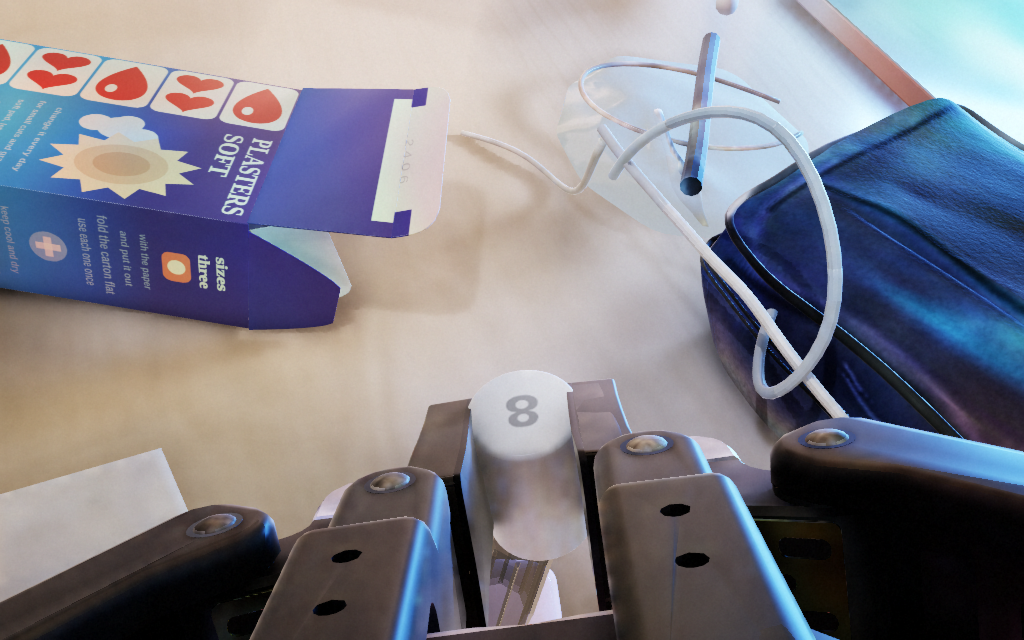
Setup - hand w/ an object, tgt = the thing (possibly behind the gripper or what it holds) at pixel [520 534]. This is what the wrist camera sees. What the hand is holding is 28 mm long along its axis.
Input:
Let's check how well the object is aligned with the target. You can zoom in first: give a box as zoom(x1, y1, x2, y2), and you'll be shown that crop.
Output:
zoom(420, 370, 690, 640)
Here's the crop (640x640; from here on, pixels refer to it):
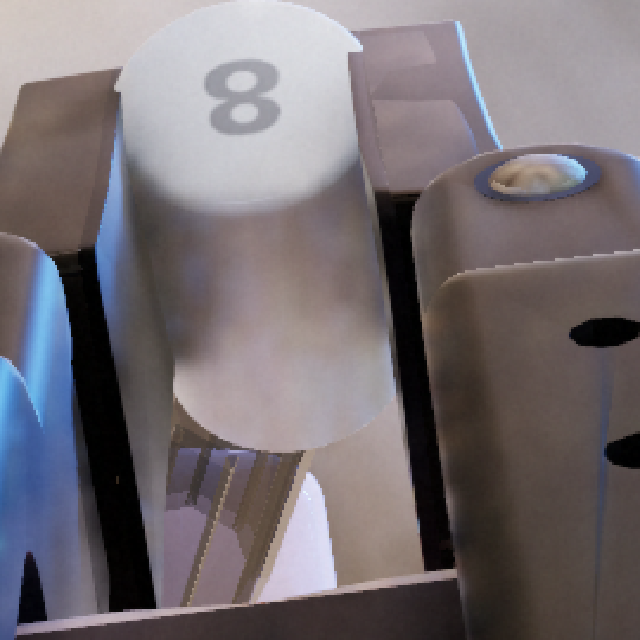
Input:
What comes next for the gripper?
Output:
Swing the object's tail end 15.7 degrees to the right and 7.0 degrees further from the camera, pivoting on its leading end. Shift the object 2.4 mm to the left and 0.9 mm nearer to the camera. Then guide it straight on.
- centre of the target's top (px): (237, 390)
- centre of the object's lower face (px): (288, 342)
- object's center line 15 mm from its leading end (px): (264, 216)
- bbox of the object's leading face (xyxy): [164, 239, 414, 453]
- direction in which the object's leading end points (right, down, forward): [0.13, 0.70, 0.71]
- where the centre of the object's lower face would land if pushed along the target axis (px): (272, 391)
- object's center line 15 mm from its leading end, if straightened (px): (331, 209)
